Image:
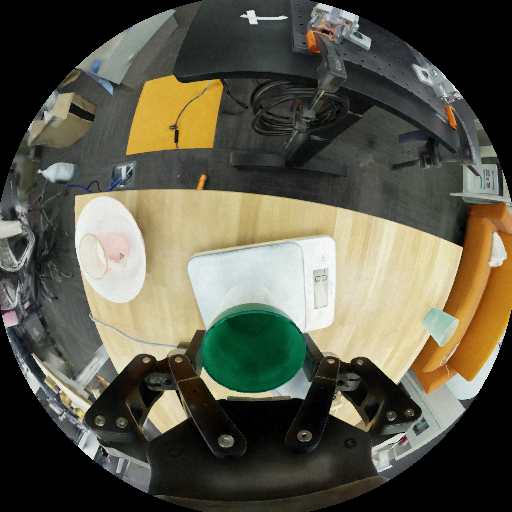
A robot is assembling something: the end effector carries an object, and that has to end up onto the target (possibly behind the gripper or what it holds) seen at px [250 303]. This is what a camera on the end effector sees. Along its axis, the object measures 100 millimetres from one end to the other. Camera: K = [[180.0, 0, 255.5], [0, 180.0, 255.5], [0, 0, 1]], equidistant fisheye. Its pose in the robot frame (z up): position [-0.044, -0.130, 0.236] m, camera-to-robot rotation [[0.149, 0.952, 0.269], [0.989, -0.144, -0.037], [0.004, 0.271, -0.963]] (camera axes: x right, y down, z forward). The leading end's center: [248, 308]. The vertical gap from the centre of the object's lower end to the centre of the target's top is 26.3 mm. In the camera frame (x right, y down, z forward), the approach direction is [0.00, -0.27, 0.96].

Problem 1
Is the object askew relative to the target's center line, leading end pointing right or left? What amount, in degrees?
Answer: Left, 3 deg
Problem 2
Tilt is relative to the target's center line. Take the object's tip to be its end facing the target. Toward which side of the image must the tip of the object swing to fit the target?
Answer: Right
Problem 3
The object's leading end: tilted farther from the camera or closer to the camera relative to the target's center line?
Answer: Farther
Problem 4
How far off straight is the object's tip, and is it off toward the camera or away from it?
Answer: 11°, away from the camera
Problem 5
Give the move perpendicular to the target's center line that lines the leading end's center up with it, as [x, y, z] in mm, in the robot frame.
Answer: [9.1, -0.3, 0.0]
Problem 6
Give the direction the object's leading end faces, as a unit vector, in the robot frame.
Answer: [0.18, -0.10, -0.98]
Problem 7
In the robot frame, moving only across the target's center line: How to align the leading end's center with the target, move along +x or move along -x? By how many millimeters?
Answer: +x, 9.1 mm
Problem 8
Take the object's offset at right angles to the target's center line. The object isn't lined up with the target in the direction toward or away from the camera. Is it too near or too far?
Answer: Too near
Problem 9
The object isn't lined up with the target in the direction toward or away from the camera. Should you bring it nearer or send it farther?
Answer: Farther
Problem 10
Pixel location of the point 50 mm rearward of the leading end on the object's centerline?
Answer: [250, 327]
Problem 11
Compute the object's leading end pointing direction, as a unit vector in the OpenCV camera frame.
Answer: [-0.07, -0.08, 0.99]
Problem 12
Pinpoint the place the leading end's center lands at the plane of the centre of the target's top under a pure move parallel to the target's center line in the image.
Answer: [249, 297]
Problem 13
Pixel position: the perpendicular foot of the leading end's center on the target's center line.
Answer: [249, 314]
